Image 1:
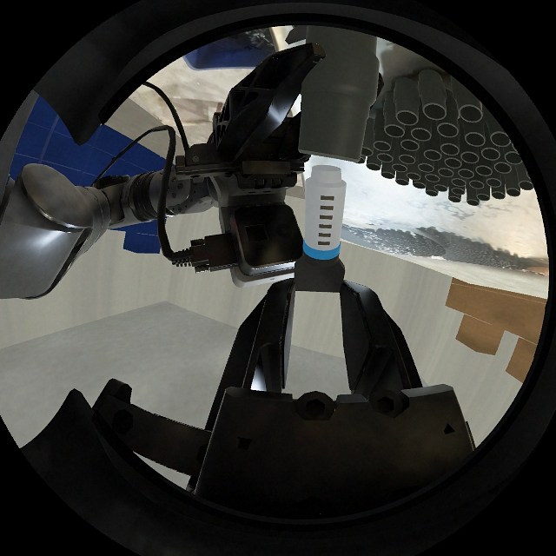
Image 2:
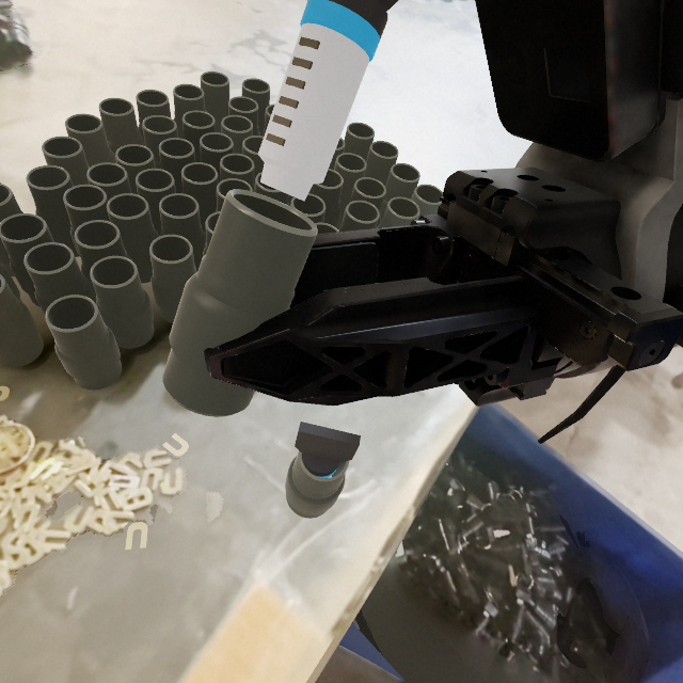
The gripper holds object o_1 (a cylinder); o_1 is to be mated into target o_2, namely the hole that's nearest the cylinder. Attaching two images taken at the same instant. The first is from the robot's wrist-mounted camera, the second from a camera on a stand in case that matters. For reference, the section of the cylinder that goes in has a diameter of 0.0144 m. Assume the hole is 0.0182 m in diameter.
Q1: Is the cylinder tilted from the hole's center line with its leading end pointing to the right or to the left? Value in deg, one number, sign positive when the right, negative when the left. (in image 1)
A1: -5.4
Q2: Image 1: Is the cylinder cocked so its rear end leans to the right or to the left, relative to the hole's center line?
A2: Right
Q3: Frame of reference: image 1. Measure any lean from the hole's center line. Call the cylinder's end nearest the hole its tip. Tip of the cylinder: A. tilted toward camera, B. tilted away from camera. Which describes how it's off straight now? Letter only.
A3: A
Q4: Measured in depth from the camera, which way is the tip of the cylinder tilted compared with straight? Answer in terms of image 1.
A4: Toward the camera
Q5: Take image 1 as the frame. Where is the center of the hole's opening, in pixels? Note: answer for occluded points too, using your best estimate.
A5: [328, 156]
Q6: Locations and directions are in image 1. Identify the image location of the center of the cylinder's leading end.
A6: [326, 167]
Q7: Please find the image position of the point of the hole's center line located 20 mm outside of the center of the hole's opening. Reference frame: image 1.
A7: [320, 210]
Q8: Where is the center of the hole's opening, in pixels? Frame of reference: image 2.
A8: [274, 209]
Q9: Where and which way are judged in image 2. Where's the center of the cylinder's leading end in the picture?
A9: [282, 191]
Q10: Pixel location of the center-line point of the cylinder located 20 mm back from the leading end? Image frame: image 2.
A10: [317, 96]
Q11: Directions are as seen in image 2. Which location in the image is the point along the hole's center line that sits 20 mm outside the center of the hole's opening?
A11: [309, 116]
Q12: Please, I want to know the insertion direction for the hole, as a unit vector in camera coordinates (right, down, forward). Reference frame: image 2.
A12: [-0.40, 0.82, 0.40]
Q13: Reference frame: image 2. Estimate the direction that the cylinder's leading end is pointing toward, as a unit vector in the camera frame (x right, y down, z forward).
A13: [-0.38, 0.89, 0.25]
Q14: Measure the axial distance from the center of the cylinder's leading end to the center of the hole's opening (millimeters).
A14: 4 mm
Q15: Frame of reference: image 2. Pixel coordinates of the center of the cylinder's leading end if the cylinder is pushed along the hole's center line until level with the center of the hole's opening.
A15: [275, 210]
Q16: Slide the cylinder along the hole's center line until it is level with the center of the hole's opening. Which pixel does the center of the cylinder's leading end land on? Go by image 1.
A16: [328, 156]
